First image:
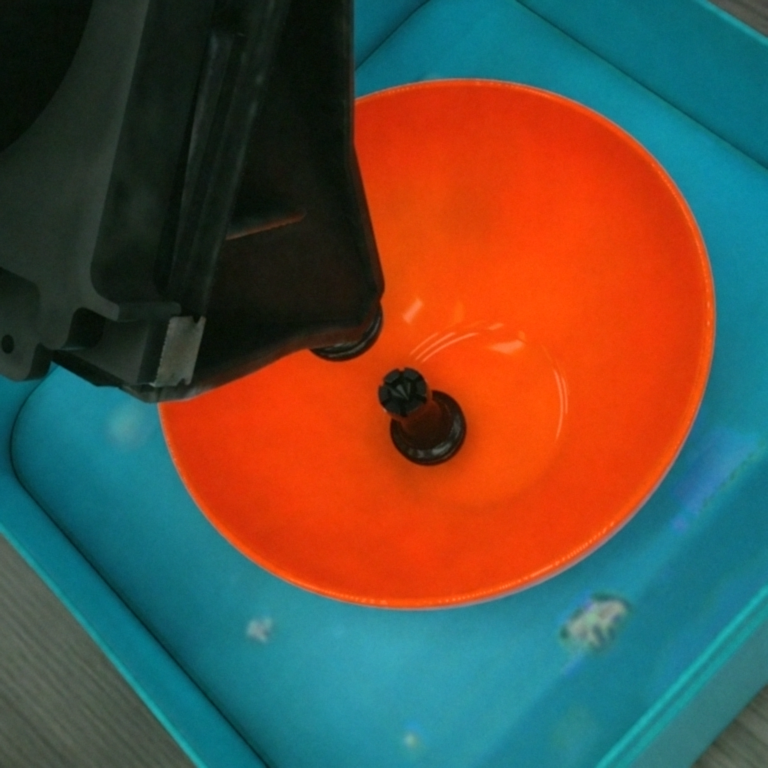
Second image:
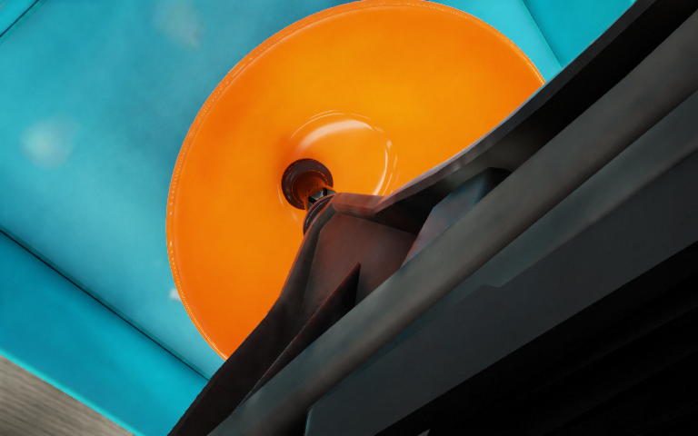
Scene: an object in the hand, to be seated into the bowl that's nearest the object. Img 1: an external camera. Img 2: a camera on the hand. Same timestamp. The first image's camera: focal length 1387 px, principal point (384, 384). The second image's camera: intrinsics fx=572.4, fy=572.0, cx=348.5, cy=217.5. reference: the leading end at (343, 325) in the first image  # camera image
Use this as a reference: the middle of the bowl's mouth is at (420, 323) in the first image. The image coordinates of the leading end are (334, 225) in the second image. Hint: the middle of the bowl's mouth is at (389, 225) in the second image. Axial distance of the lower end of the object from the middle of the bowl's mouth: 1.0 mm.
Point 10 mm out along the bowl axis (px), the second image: (403, 239)
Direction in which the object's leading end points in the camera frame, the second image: [-0.32, -0.27, 0.91]
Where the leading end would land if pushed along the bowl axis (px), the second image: (333, 224)
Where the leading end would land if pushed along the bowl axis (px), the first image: (344, 327)

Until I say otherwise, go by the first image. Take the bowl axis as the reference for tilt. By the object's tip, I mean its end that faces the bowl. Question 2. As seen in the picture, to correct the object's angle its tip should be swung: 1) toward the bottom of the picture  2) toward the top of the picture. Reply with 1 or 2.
2

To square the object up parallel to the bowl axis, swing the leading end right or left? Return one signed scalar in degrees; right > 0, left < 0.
1.4
